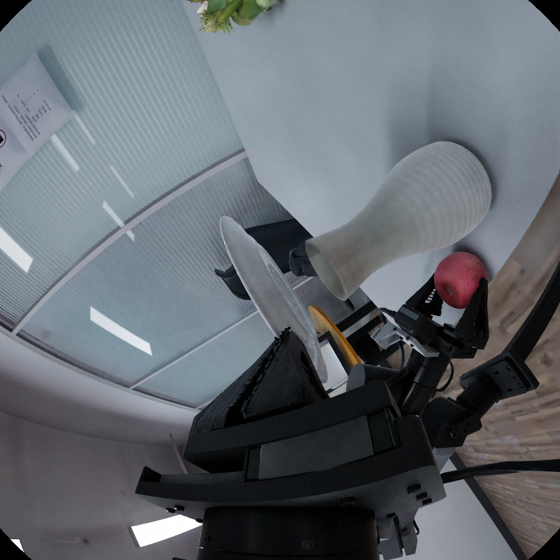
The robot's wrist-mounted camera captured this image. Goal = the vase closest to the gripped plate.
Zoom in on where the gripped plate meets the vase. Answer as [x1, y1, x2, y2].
[190, 200, 390, 400]
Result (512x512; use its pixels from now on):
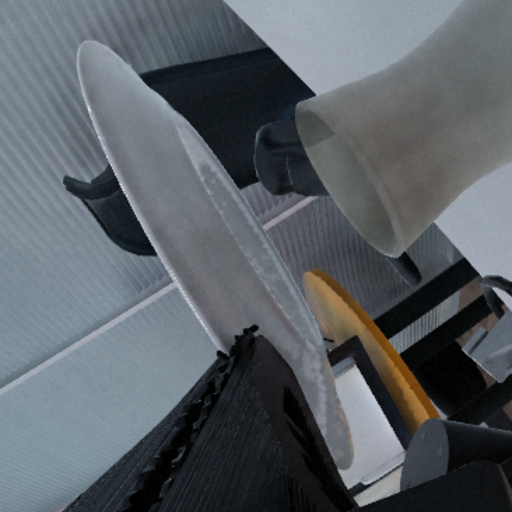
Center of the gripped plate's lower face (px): (252, 232)
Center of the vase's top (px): (345, 182)
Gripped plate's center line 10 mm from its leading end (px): (225, 249)
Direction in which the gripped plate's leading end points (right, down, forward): [0.84, -0.53, -0.11]
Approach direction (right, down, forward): [0.84, -0.54, 0.08]
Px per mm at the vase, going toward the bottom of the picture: 3.1
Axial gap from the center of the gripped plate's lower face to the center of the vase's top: 0.0339 m
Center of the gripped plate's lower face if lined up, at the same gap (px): (257, 239)
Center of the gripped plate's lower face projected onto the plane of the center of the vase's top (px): (339, 176)

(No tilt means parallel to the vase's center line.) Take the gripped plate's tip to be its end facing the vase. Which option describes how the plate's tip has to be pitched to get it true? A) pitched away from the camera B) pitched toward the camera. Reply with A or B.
A
